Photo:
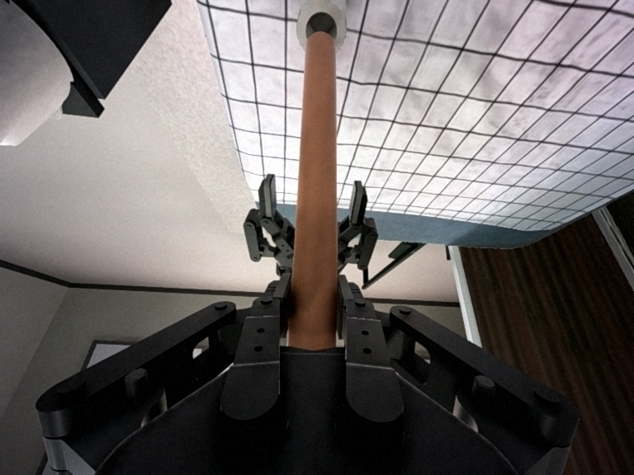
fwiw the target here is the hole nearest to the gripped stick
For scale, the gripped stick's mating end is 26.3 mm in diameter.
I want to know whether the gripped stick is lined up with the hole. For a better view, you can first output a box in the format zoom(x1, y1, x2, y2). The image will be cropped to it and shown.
zoom(230, 0, 410, 180)
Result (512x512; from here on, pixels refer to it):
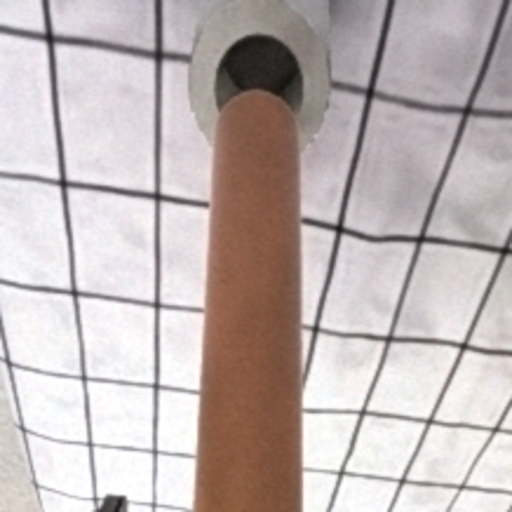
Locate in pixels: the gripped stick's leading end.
(256, 136)
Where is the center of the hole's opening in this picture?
(259, 91)
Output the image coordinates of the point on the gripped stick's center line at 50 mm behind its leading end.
(252, 260)
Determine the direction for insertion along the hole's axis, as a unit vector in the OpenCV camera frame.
[0.04, -0.89, 0.46]
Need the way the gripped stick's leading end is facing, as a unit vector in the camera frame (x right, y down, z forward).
[0.03, -0.94, 0.33]
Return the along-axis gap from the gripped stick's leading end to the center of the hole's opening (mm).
17.1 mm
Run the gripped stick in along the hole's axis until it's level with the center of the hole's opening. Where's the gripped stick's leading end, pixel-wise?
(258, 107)
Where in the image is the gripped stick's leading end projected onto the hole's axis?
(256, 120)
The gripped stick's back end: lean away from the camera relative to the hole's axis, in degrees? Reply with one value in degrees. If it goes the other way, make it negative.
+7.6
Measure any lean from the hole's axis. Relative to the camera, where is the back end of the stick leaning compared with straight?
Away from the camera
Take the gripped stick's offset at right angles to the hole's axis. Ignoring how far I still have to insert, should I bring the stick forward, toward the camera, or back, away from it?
I should bring it forward.
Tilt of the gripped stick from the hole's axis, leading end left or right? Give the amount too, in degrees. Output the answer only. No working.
left, 1.4°
